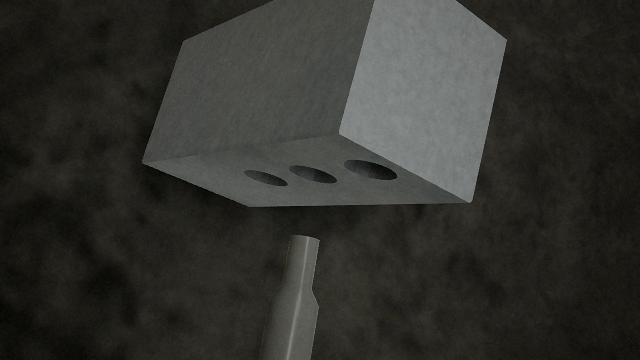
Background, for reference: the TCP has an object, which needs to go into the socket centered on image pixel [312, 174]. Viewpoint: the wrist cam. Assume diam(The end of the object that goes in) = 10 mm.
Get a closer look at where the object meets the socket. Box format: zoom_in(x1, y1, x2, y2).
zoom_in(180, 60, 480, 360)
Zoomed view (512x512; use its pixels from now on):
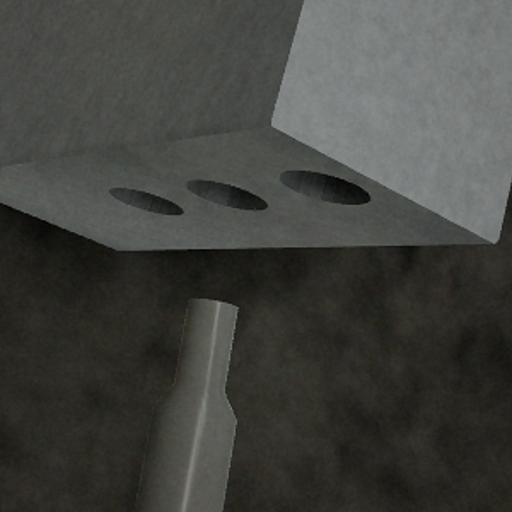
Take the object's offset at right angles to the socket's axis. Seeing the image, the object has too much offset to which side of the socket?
The right
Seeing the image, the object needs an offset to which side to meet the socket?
The left
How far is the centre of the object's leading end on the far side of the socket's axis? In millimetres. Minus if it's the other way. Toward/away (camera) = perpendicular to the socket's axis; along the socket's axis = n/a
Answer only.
-8
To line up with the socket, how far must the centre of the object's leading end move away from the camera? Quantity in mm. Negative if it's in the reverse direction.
8
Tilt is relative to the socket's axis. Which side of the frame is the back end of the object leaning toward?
Right
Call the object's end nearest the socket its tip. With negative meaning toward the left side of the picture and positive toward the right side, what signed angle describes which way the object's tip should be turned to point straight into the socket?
+6°
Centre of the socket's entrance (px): (226, 195)
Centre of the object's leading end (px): (213, 303)
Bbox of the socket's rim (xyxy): [185, 179, 268, 210]
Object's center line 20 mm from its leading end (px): (184, 472)
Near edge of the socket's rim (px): (229, 184)
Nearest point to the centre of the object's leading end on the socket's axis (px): (194, 308)
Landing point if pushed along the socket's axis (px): (246, 184)
